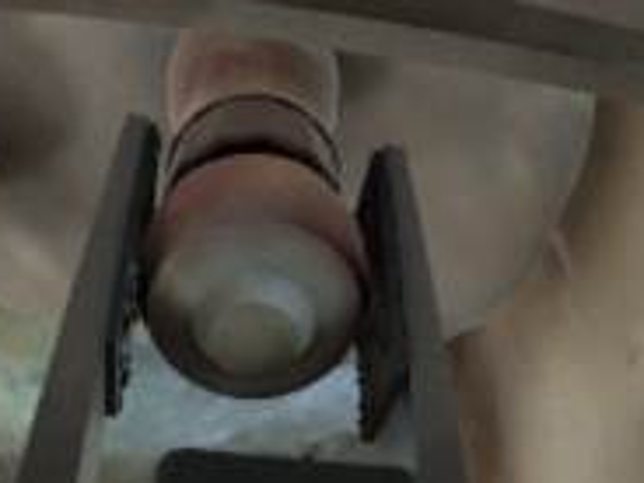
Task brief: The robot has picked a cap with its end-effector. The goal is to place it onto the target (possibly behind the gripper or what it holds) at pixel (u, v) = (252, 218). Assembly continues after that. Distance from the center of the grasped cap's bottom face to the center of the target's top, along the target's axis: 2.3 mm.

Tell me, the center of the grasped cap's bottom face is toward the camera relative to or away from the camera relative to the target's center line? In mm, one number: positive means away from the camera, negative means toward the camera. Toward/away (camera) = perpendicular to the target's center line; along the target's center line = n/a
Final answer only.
5
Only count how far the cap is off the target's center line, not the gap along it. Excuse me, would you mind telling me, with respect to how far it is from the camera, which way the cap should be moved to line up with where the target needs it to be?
Nearer the camera
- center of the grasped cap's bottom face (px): (253, 248)
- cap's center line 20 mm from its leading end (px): (254, 305)
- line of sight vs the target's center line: 26 degrees
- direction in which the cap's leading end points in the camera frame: [0.01, -0.46, 0.89]
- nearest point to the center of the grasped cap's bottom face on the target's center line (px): (251, 223)
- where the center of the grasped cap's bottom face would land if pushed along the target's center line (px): (253, 242)
